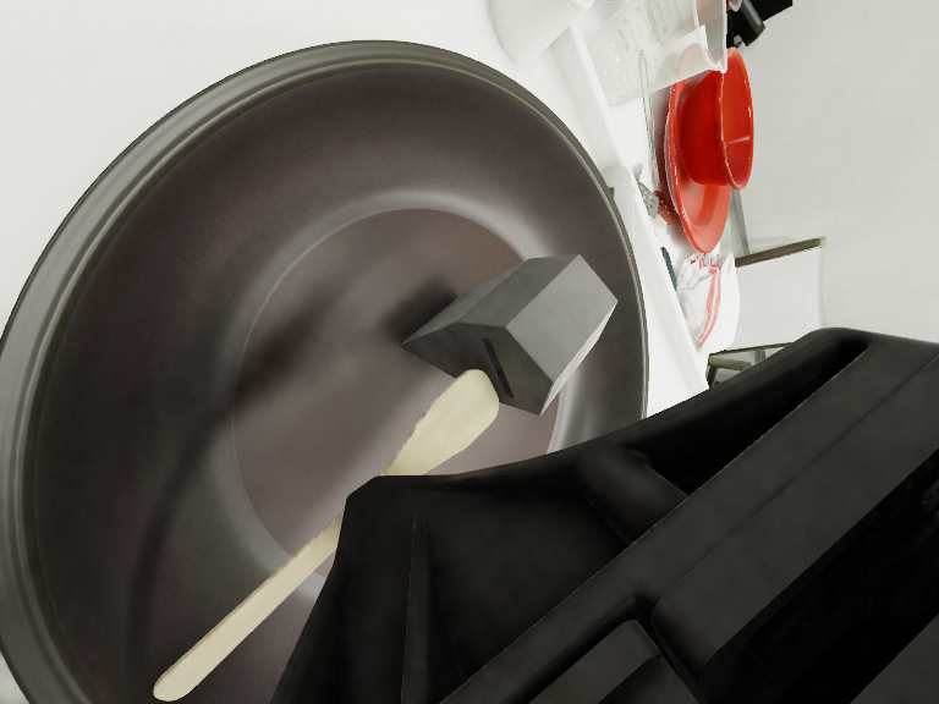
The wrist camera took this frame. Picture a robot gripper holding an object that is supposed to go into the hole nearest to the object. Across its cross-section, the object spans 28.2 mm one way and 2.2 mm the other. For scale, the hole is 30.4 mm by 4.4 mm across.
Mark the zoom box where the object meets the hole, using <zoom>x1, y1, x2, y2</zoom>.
<zoom>180, 274, 610, 704</zoom>
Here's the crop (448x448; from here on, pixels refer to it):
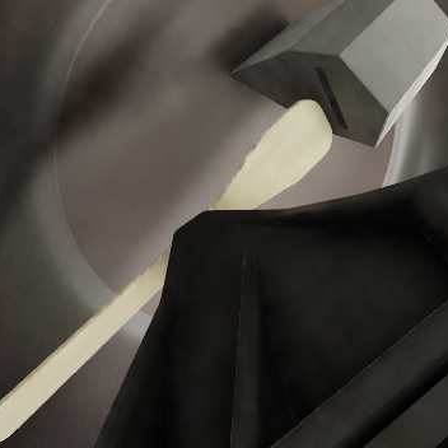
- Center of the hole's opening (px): [332, 99]
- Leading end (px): [324, 116]
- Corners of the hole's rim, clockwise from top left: [313, 66], [322, 67], [349, 130], [340, 127]
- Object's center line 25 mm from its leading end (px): [278, 160]
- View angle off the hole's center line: 59.8°
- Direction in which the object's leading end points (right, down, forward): [0.71, -0.60, 0.37]
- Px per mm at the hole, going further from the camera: 1.3
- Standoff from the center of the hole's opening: 2 mm
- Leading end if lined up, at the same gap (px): [328, 103]
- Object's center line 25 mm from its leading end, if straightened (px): [283, 162]
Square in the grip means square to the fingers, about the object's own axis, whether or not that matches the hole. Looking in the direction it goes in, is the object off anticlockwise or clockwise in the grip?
clockwise
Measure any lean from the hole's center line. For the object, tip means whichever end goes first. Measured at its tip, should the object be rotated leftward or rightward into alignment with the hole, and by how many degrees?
Leftward, 3.9°
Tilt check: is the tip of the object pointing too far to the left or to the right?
right
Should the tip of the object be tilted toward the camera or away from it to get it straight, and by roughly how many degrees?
Away from the camera, 6.6°
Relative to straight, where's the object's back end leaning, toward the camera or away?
It's leaning away from the camera.
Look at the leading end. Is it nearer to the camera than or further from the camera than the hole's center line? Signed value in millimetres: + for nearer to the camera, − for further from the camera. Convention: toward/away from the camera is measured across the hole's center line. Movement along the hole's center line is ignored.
-10
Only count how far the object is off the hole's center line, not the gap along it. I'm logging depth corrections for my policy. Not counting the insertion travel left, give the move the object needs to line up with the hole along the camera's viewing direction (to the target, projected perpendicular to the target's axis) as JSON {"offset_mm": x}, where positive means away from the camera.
{"offset_mm": -10}
